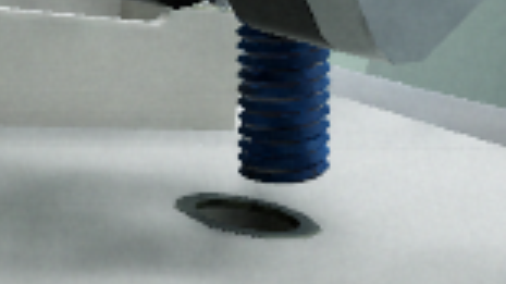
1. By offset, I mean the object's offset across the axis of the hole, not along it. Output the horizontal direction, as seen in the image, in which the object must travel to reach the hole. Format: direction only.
left
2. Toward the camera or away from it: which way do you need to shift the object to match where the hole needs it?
Toward
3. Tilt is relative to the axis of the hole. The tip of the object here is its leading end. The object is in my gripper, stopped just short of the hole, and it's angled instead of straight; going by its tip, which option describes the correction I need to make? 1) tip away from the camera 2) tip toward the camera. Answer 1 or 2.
2
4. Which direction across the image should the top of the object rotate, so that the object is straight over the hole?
Right
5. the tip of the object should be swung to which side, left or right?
left
